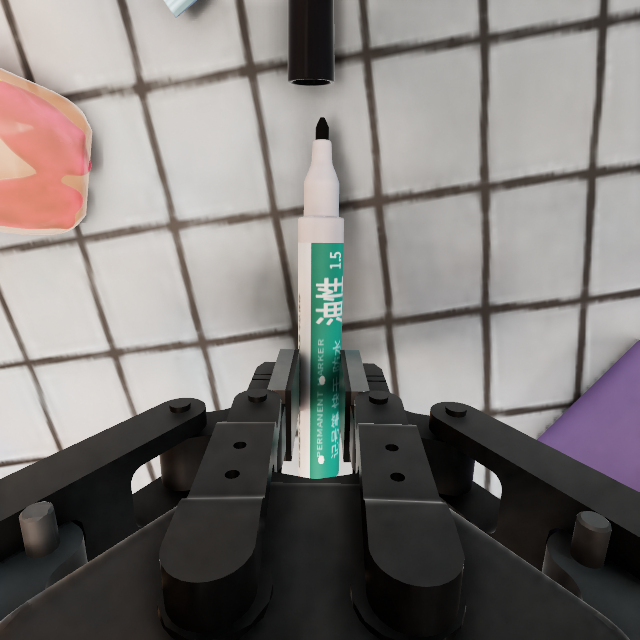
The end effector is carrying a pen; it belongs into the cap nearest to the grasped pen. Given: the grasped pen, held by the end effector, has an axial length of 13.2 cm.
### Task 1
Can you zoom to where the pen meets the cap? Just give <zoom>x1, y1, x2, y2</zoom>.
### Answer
<zoom>270, 20, 430, 180</zoom>
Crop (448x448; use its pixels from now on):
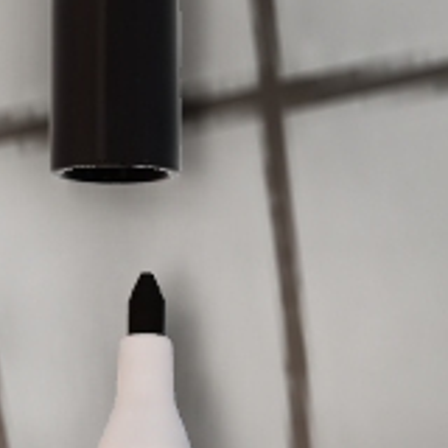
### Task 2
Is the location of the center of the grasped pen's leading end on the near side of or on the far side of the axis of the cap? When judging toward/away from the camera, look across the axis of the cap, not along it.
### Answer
near side
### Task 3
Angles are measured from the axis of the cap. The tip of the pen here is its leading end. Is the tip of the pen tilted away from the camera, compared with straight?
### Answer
Yes
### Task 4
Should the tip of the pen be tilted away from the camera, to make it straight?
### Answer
No
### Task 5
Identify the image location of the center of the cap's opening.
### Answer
(115, 175)
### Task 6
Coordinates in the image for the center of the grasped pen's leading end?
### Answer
(146, 274)
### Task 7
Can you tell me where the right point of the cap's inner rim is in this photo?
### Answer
(167, 175)
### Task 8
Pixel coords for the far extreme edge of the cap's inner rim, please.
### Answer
(115, 183)
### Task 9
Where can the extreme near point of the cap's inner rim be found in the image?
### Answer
(114, 166)
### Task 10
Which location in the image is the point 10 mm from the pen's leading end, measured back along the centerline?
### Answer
(145, 365)
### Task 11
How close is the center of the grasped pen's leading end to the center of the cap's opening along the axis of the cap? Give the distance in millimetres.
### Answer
10.7 mm
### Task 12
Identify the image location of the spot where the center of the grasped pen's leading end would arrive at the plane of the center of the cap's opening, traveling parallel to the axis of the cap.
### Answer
(146, 168)
